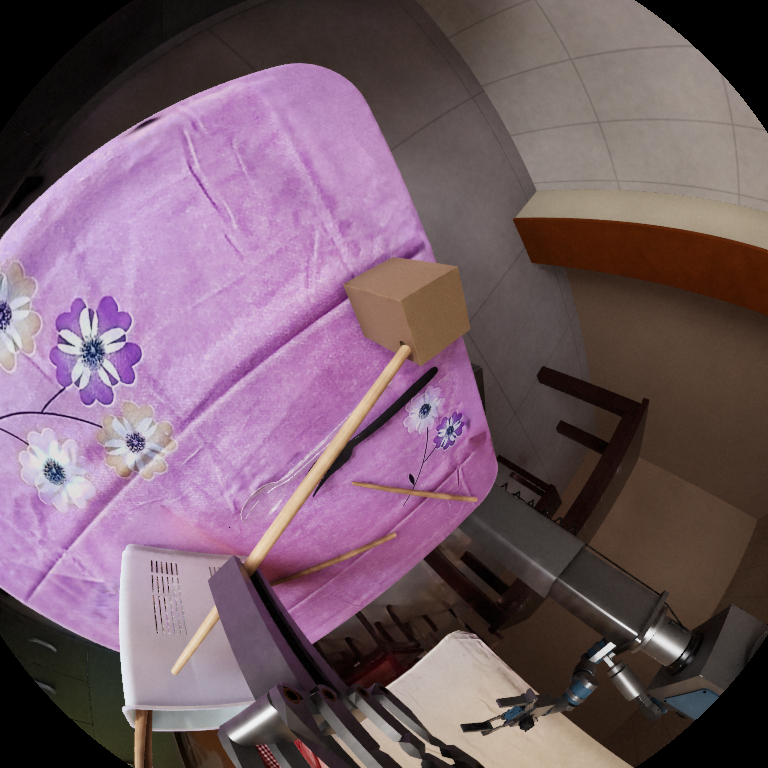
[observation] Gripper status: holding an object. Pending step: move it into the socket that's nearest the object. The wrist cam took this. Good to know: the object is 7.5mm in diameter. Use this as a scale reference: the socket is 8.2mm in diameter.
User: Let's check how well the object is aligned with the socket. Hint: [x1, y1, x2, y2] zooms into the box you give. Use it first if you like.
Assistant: [340, 300, 440, 400]
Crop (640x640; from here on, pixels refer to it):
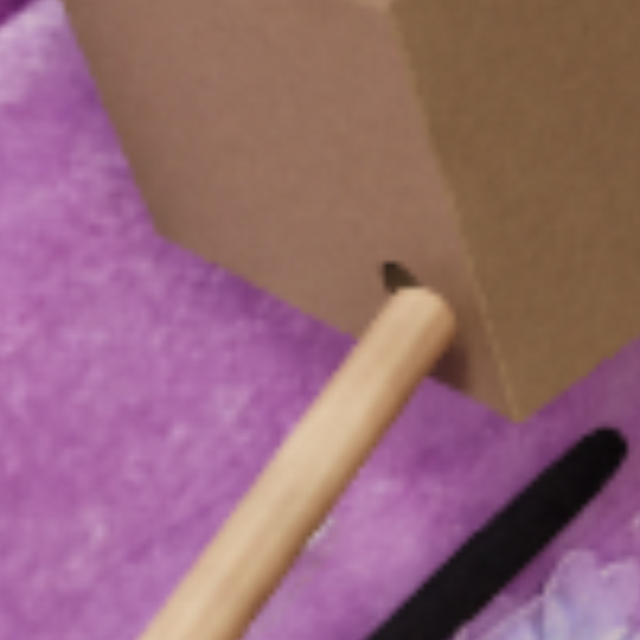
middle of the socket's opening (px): [406, 294]
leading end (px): [426, 312]
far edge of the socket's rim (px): [394, 303]
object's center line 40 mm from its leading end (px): [233, 580]
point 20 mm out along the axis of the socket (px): [263, 395]
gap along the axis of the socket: 1 mm
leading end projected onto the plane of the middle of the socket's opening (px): [435, 306]
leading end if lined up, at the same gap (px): [398, 300]
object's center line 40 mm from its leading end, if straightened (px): [125, 526]
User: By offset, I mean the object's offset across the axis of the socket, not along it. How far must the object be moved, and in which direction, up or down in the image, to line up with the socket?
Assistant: 3 mm up
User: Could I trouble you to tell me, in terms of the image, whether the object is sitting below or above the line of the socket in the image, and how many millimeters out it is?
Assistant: Below, 3 mm
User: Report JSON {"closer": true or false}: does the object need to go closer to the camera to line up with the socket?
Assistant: {"closer": false}
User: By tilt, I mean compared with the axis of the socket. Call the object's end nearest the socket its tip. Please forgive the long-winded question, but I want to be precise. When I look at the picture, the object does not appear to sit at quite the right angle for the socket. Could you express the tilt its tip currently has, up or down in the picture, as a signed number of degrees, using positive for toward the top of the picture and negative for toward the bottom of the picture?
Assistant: +14°
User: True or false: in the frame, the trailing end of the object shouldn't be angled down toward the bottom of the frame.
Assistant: True
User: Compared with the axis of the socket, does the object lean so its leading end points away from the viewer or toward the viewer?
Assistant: away
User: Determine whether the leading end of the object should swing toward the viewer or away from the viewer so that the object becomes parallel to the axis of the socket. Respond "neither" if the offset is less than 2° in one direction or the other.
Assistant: toward
